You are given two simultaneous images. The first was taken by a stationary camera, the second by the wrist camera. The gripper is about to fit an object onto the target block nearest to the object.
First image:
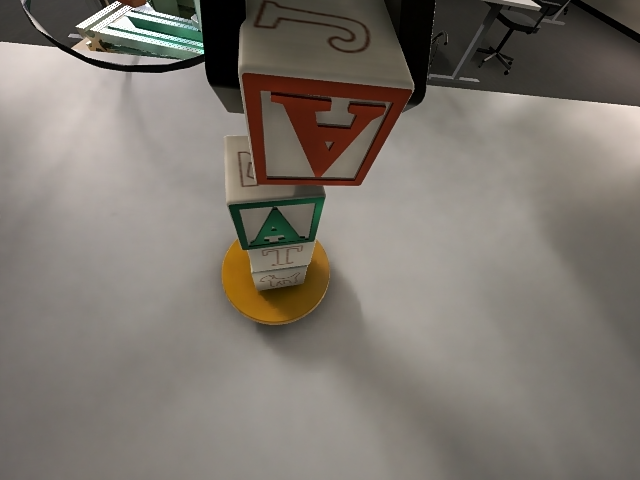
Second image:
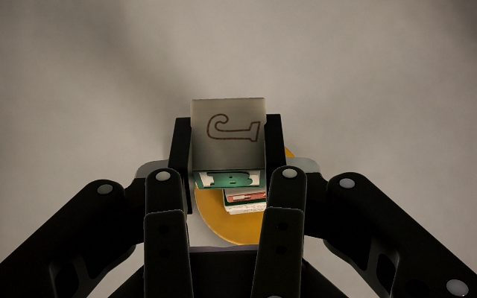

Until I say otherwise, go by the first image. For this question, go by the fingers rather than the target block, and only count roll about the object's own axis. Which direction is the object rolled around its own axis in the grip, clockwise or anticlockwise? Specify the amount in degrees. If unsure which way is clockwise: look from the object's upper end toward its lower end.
0°

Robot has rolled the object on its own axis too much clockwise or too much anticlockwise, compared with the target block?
clockwise

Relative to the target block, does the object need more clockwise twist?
No.

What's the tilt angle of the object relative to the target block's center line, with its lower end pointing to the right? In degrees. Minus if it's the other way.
-1

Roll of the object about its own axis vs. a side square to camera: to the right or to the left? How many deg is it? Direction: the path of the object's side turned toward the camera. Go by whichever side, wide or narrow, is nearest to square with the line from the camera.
right, 11°

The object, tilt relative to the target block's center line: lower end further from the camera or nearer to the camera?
further
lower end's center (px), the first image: (306, 145)
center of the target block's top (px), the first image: (272, 163)
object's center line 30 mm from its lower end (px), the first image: (324, 24)
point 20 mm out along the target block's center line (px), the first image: (270, 101)
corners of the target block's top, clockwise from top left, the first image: (222, 133), (308, 132), (328, 196), (225, 204)
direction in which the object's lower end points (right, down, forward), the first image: [-0.17, 0.37, 0.91]
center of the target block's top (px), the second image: (253, 160)
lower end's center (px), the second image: (231, 156)
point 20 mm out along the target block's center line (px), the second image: (254, 152)
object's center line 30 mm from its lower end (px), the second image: (228, 132)
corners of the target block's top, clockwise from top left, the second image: (217, 132), (281, 124), (290, 188), (225, 197)
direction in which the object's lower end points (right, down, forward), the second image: [0.02, 0.33, 0.94]
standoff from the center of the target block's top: 8.0 mm
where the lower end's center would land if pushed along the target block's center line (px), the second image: (231, 159)
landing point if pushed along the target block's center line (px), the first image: (304, 165)
